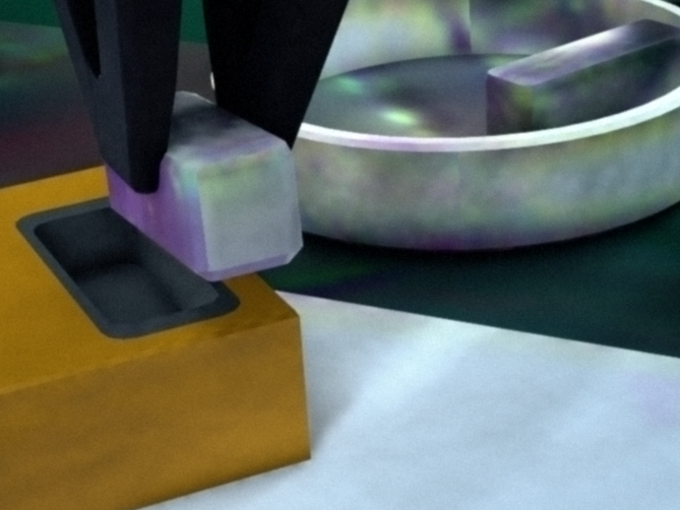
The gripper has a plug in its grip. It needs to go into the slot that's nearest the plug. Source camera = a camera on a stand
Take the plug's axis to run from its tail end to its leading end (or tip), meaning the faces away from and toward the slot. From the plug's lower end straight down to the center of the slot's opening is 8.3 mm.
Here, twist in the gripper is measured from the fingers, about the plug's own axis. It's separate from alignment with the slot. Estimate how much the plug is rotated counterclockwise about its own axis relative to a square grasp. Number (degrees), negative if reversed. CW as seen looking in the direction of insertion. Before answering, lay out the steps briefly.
Across its leading end, its midline runs from (153, 250) to (252, 226)
Square in the fingers, that would run from (154, 250) to (251, 226)
So it's rolled about 1° clockwise
=> -1

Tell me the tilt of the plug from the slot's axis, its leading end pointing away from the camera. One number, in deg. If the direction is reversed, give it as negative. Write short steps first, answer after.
Leading end at (203, 238)
10 mm back along its center line: (194, 166)
If it were straight, that would be at (196, 168)
The difference has a component of 2.9 px away from the camera
At about 2.84 px/mm, that's 2.9 / 2.84 = 1.0 mm
Its tail end leans asin(1.0 / 10) = 6° that way, so its leading end points toward the camera
=> -6

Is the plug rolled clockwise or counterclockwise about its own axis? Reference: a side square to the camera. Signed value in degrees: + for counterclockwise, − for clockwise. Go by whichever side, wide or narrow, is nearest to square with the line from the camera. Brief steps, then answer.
Across its leading end, its midline runs from (153, 250) to (252, 226)
Square to the camera, that would run from (151, 245) to (255, 231)
So it's rolled about 18° counterclockwise
=> 18

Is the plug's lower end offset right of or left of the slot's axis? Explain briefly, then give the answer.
Leading end at (203, 238), slot at (121, 260)
Gap along the axis ≈ 8.3 mm
Pushed straight in, it lands at (208, 295)
Its miss has a component of 83.4 px right
Scale that way ≈ 7.29 px/mm
Offset = 83.4 / 7.29 = 11.4 mm
=> Right

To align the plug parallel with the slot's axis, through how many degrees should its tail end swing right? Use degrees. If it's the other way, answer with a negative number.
2

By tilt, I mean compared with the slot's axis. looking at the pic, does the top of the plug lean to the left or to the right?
left

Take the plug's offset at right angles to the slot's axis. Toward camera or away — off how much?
14.1 mm toward the camera.

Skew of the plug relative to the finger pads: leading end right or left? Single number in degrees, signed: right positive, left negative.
4
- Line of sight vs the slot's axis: 66°
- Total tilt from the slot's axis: 6°
